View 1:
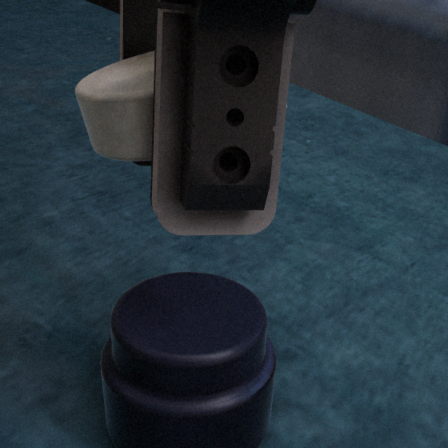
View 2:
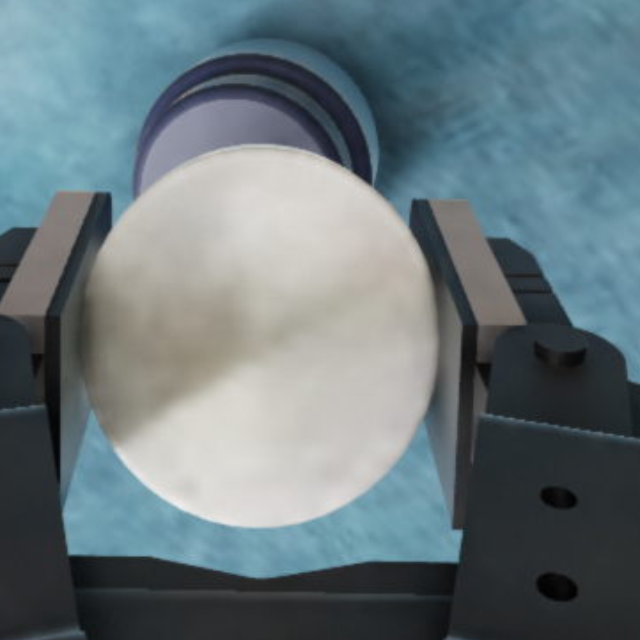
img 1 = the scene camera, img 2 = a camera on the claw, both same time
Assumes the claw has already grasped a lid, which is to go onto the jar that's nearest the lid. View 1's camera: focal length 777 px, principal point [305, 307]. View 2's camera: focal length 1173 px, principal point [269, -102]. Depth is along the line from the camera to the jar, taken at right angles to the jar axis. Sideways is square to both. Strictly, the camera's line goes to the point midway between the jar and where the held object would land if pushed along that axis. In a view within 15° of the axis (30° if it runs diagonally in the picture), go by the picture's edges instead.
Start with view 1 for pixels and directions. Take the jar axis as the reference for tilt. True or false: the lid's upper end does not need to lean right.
false
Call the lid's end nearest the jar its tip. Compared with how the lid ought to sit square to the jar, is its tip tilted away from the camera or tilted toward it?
Toward it
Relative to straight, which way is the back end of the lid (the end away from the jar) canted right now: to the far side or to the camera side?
Far side
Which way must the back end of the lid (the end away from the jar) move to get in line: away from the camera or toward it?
Toward it
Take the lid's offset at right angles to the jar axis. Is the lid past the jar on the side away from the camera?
Yes
